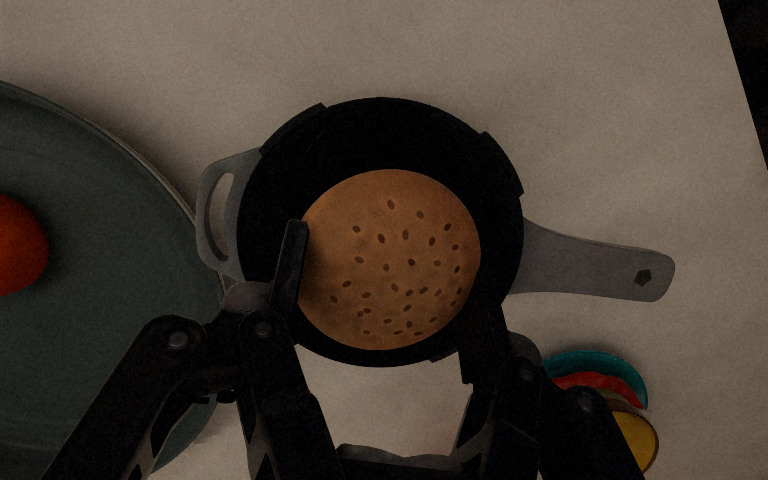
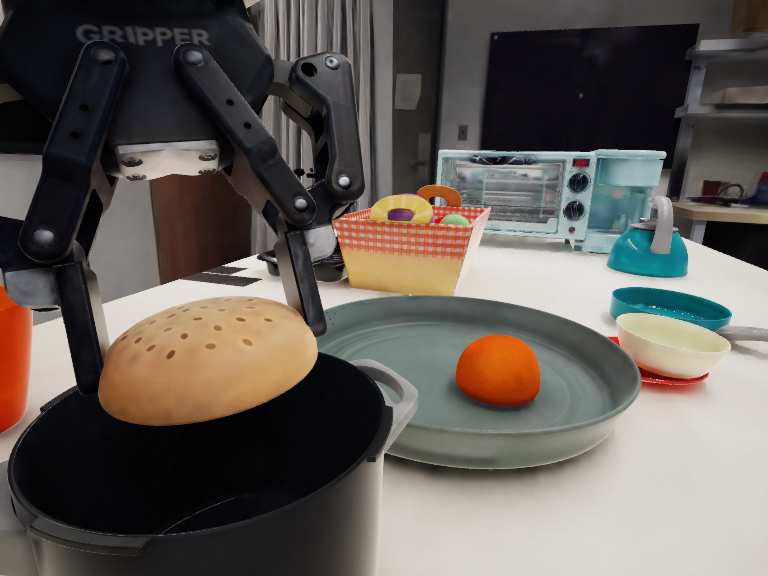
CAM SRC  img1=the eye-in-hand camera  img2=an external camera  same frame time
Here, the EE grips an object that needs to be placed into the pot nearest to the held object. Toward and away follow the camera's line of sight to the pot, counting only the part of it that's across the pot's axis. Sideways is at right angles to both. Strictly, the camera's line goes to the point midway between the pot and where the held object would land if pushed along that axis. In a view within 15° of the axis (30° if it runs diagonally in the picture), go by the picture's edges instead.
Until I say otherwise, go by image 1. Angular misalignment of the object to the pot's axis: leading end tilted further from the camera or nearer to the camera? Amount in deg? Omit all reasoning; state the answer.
3° nearer
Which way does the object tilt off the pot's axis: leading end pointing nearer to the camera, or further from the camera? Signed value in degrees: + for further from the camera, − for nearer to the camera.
-3
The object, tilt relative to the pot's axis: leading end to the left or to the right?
Left
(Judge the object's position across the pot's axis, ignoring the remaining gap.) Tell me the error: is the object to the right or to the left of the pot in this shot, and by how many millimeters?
To the right, 0.8 millimeters
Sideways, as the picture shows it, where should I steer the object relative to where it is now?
Further left
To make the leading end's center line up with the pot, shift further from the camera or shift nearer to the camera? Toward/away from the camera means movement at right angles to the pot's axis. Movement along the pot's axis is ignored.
Further
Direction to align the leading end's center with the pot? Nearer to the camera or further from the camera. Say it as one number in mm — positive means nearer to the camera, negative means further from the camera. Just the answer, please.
-0.9
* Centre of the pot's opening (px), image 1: (381, 247)
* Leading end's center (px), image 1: (384, 259)
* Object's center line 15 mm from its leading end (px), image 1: (389, 278)
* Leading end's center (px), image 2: (217, 369)
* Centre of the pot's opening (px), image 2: (220, 408)
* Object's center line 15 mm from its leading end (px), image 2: (209, 326)
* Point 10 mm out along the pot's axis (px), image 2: (219, 382)
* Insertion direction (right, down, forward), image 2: [-0.03, 0.97, 0.26]
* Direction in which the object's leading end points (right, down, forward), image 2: [0.06, 0.96, 0.26]
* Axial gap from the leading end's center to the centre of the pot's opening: 15.1 mm
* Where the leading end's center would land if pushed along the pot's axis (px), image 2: (220, 410)
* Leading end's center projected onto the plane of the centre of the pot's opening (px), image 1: (383, 244)
